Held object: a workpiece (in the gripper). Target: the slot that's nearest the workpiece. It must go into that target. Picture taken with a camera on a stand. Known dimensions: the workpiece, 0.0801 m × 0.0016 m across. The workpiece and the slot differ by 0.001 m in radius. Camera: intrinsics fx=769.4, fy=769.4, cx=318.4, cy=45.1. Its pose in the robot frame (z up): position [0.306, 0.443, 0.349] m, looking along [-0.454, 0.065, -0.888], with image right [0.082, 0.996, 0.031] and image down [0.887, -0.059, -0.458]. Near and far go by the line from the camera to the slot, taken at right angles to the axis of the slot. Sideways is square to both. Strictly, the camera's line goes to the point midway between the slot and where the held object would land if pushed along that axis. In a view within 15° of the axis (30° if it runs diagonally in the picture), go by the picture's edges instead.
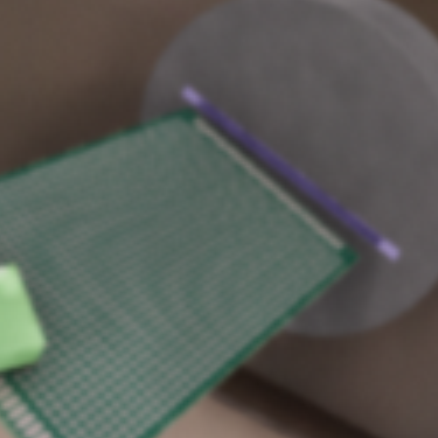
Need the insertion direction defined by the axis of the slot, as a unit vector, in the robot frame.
[-0.54, 0.45, -0.71]
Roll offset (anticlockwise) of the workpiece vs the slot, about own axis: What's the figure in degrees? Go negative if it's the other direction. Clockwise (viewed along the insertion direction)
1
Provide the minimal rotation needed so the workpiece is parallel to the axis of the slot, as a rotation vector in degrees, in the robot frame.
[-6, 1, 5]
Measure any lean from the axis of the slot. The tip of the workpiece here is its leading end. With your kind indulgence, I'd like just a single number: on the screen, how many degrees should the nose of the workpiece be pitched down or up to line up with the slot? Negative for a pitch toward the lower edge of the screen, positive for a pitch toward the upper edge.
+5°
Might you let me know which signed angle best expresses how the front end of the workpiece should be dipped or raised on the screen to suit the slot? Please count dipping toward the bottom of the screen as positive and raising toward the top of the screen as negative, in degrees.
-5°
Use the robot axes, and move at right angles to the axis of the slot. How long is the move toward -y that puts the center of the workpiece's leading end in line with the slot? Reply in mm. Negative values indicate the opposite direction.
-0.8
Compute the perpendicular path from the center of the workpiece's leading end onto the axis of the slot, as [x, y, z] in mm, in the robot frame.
[0.7, 0.8, 0.0]
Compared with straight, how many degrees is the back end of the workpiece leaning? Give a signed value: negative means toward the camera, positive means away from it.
+5°
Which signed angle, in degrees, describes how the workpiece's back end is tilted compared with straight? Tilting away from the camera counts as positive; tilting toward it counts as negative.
+5°
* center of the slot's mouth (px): (286, 170)
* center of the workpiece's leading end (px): (269, 179)
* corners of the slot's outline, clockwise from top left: (201, 98), (383, 239), (377, 246), (197, 105)
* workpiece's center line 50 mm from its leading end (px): (172, 234)
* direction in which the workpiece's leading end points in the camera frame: [0.50, -0.16, 0.85]
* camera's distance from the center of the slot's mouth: 27.7 cm
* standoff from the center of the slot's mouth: 12.1 mm
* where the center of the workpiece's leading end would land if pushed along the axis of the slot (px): (284, 168)
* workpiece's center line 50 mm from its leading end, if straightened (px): (191, 240)
